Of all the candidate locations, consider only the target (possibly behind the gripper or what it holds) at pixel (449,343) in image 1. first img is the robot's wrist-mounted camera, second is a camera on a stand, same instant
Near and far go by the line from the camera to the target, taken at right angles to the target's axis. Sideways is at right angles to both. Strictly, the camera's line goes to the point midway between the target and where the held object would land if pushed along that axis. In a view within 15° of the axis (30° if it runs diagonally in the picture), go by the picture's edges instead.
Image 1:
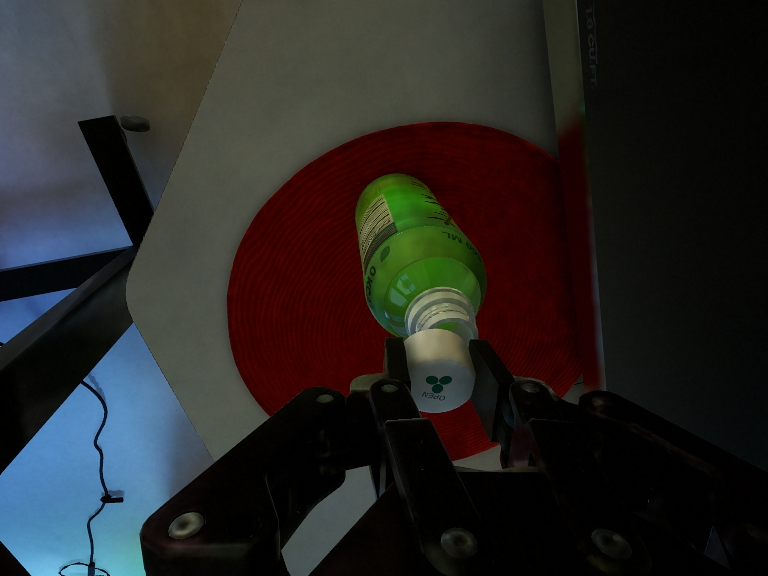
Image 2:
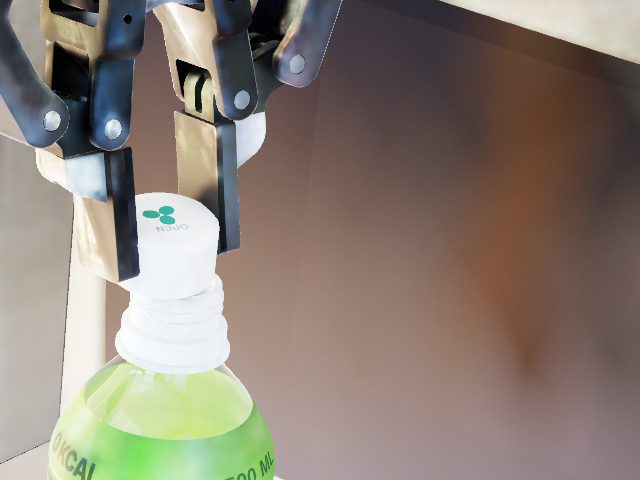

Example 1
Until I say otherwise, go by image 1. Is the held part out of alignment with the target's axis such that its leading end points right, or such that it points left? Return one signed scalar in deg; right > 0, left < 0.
+5.6
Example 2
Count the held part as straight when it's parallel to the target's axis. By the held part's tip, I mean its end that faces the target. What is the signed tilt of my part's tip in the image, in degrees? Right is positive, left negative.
5.6°
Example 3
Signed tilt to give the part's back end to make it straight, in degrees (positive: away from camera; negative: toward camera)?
-4.7°
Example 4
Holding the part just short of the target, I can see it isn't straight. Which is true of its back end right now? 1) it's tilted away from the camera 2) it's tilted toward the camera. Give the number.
1
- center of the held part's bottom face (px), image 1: x=432, y=356
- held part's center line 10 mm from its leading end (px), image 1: x=435, y=373
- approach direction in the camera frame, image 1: [-0.09, -0.43, 0.90]
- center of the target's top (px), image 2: x=178, y=280
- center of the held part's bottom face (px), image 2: x=160, y=271
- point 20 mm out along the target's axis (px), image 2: x=184, y=215
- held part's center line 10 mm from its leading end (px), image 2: x=163, y=241
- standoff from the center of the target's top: 5.5 mm
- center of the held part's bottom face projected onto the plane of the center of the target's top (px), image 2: x=158, y=289
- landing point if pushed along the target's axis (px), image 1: x=429, y=348
